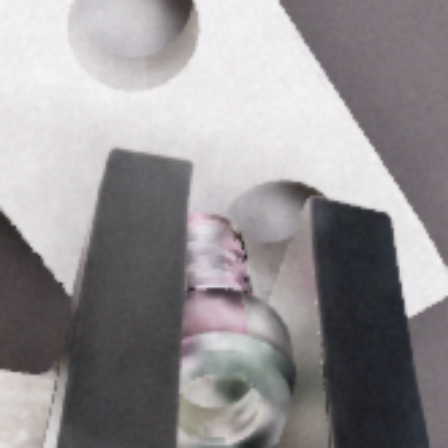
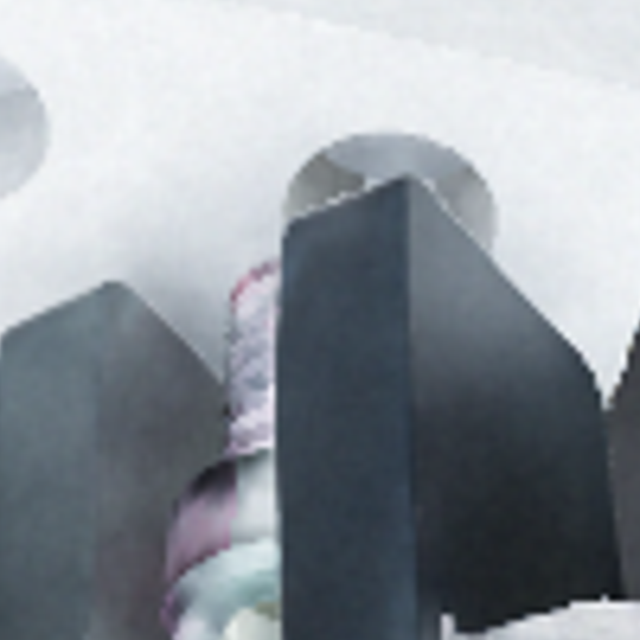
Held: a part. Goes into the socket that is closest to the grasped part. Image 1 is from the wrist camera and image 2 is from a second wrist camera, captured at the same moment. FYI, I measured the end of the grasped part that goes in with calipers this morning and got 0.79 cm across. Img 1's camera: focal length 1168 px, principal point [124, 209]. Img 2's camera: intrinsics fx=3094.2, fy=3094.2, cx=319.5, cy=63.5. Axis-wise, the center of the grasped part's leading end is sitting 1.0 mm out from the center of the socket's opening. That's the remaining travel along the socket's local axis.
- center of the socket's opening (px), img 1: [279, 236]
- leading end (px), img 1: [202, 250]
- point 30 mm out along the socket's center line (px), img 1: [332, 419]
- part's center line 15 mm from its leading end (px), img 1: [212, 344]
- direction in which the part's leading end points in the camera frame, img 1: [0.01, -0.48, 0.88]
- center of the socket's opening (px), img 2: [389, 218]
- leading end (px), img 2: [302, 308]
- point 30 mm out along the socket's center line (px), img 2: [357, 625]
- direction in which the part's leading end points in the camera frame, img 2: [0.02, -0.63, 0.78]
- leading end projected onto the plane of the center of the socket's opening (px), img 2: [303, 296]
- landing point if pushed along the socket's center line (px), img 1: [202, 245]
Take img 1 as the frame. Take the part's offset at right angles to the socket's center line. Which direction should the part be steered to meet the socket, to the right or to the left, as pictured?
It should be steered to the right.
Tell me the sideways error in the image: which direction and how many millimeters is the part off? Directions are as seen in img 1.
Left, 7.3 mm
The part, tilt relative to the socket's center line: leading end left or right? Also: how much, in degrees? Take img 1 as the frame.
right, 2°
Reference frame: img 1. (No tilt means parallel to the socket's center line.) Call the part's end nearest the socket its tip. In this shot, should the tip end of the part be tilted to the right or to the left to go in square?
It should be tilted to the left.
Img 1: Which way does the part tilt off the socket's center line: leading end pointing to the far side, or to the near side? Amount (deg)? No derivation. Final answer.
near side, 5°
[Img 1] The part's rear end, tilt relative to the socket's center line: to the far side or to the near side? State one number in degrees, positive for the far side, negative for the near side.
+5
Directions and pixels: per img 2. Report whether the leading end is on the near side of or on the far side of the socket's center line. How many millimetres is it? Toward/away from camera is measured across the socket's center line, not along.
far side, 5.9 mm
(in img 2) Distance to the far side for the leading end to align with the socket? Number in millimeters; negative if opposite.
-5.9
